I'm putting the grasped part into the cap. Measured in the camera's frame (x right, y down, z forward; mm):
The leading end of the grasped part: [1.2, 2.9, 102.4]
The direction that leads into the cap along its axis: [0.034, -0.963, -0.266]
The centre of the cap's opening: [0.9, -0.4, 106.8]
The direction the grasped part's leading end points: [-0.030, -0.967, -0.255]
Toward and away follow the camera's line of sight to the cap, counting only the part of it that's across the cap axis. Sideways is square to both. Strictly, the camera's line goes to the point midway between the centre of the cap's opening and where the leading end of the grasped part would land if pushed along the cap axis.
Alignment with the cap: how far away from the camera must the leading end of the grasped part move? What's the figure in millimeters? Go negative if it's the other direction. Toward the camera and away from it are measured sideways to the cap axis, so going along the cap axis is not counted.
5
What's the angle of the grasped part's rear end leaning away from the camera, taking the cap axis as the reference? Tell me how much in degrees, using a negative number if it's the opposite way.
-1
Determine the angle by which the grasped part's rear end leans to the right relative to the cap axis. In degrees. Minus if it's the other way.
4
